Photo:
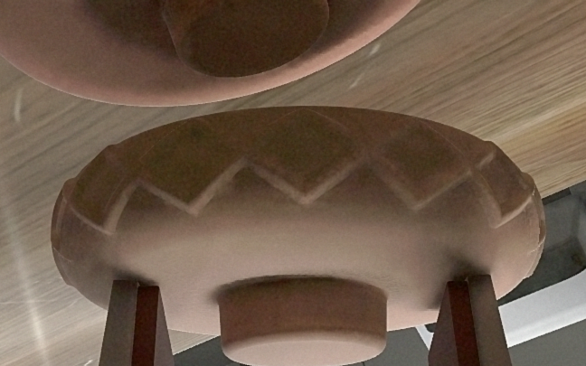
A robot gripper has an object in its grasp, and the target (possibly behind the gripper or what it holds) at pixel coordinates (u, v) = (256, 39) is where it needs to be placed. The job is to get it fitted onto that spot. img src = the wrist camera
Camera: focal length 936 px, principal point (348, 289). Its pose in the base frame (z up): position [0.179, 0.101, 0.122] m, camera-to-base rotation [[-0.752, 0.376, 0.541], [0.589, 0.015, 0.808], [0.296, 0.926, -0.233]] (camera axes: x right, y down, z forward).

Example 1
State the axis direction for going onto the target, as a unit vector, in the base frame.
[0.00, 0.00, -1.00]
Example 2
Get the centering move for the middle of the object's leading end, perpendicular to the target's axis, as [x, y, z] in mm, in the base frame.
[-4.6, -5.2, 0.0]
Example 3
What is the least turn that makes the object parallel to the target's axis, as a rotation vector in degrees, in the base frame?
[-10, -11, 0]
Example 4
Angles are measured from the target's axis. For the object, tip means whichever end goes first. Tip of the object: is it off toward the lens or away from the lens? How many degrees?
Away from the lens, 2°
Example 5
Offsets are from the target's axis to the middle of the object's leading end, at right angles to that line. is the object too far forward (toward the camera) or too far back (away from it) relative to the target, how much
too far back, 6.9 mm
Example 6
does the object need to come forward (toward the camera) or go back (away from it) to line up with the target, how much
forward, 6.9 mm
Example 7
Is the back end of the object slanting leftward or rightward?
It slants leftward.
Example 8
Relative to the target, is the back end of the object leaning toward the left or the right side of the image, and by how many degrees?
Toward the left side, 15 degrees
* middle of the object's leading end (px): (300, 196)
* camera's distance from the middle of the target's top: 15.8 cm
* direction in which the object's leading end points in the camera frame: [-0.04, -0.97, 0.26]
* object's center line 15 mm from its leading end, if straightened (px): (327, 281)
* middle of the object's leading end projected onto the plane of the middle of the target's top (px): (258, 60)
